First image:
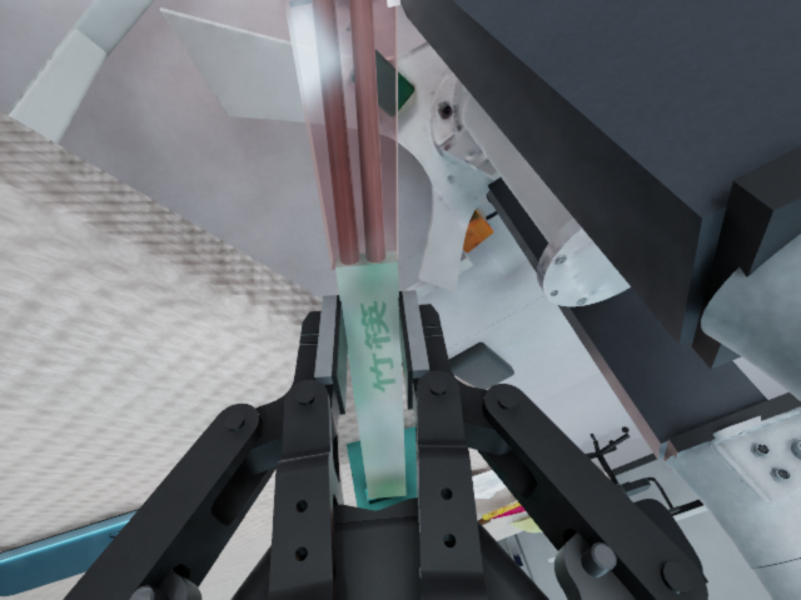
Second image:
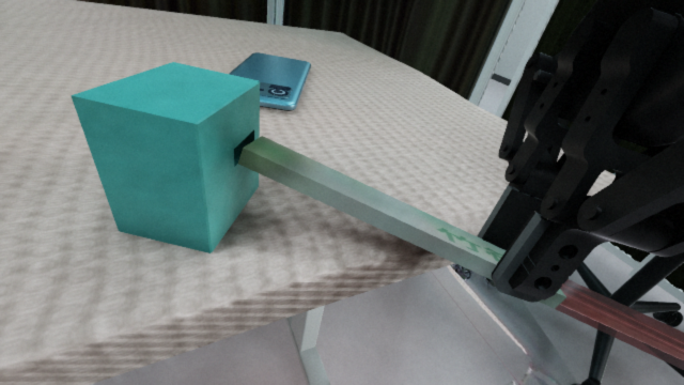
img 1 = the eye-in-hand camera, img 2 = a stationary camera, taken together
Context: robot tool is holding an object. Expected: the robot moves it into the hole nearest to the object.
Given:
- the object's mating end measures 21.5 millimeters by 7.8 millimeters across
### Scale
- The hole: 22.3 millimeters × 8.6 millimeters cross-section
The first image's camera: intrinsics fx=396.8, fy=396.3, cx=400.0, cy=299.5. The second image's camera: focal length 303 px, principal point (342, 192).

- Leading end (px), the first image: (387, 490)
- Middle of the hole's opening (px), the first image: (385, 491)
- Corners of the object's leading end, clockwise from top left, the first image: (368, 485), (405, 482), (406, 495), (368, 499)
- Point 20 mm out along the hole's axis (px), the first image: (384, 482)
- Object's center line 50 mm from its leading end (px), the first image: (382, 441)
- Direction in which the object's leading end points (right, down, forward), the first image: [0.02, 0.79, 0.61]
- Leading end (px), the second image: (250, 148)
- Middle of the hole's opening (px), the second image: (245, 147)
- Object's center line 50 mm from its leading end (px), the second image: (350, 195)
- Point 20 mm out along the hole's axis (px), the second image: (287, 156)
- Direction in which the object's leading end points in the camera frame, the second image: [-0.91, -0.42, -0.07]
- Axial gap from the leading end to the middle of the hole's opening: 3 mm
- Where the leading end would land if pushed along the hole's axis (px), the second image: (244, 147)
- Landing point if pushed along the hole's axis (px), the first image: (387, 492)

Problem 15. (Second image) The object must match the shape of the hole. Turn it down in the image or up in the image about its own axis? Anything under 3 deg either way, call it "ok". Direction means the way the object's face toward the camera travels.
Down

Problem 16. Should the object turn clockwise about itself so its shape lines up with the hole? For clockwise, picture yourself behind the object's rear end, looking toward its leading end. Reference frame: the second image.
No

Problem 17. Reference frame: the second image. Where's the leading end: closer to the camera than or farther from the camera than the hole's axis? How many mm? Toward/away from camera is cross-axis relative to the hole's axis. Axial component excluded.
Closer, 1 mm

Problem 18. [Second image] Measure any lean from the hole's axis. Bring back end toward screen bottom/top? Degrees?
Toward screen top, 12°

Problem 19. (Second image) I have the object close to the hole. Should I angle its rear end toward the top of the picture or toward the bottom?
Top

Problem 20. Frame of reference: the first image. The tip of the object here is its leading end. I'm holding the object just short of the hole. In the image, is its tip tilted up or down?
Down

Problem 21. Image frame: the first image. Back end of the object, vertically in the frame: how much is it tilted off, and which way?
13°, up

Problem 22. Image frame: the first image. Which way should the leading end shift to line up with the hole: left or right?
Left
